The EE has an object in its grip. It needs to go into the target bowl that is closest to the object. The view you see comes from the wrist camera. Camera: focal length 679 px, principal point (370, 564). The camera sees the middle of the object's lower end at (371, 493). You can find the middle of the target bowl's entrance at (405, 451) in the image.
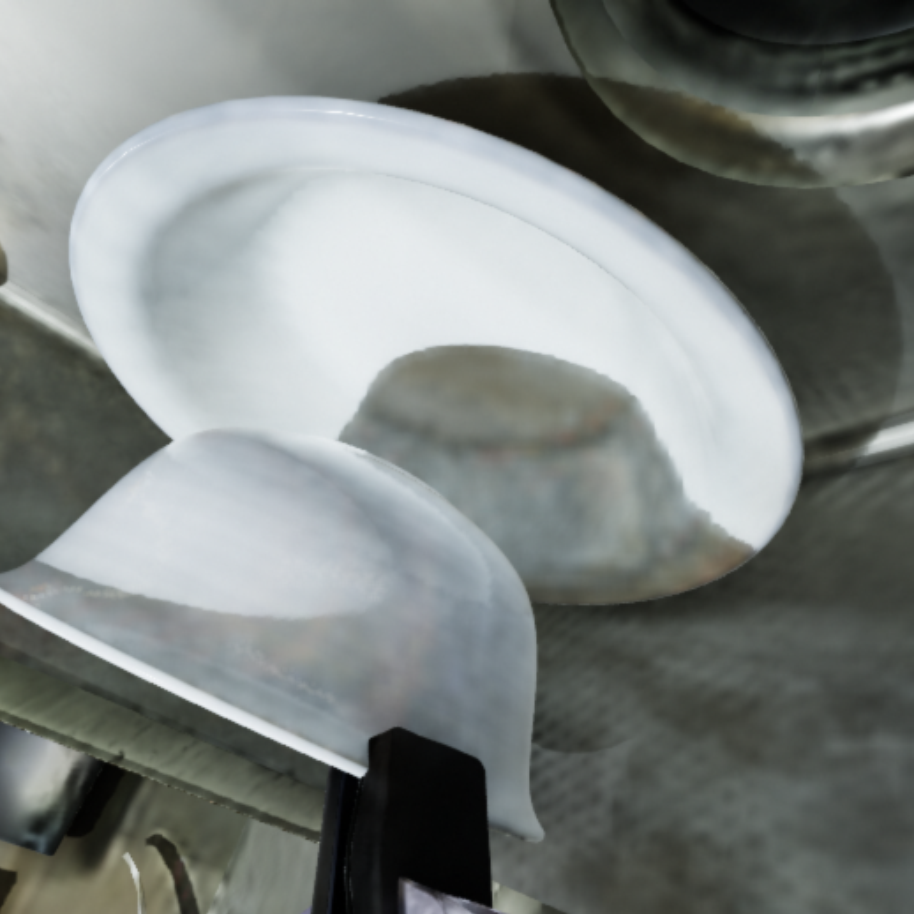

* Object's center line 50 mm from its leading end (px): (295, 656)
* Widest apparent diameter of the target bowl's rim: 719 px
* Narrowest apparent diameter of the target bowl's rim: 393 px
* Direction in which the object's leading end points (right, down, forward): [0.41, -0.89, 0.21]
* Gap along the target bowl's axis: 8.1 mm
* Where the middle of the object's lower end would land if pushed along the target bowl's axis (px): (381, 469)
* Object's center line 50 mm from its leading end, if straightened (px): (301, 656)

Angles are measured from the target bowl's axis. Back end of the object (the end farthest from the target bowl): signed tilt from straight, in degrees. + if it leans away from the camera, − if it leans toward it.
6°

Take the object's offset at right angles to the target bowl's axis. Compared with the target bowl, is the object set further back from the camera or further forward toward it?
Further back

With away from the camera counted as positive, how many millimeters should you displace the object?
-15.3 mm

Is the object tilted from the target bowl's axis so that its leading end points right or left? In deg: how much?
Right, 2 deg

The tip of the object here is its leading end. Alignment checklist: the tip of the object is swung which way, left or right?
right
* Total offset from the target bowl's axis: 15.8 mm
